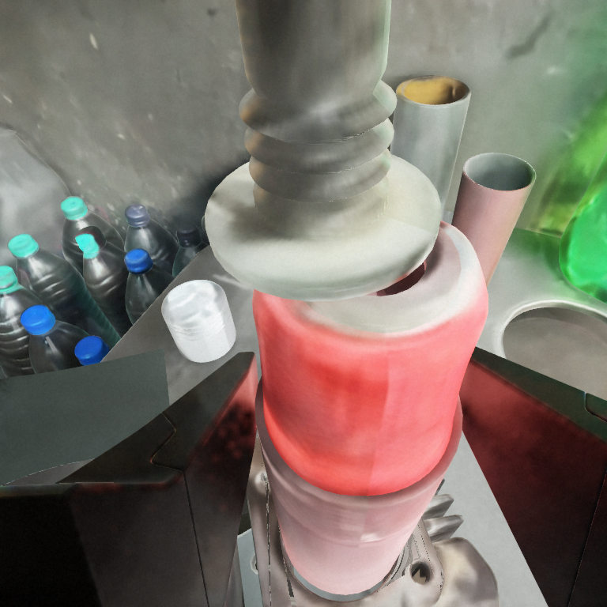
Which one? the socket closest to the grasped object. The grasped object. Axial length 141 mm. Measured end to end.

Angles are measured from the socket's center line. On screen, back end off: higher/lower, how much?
Higher, 2°
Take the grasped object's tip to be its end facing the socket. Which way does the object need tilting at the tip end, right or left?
Right
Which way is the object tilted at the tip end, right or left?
Left
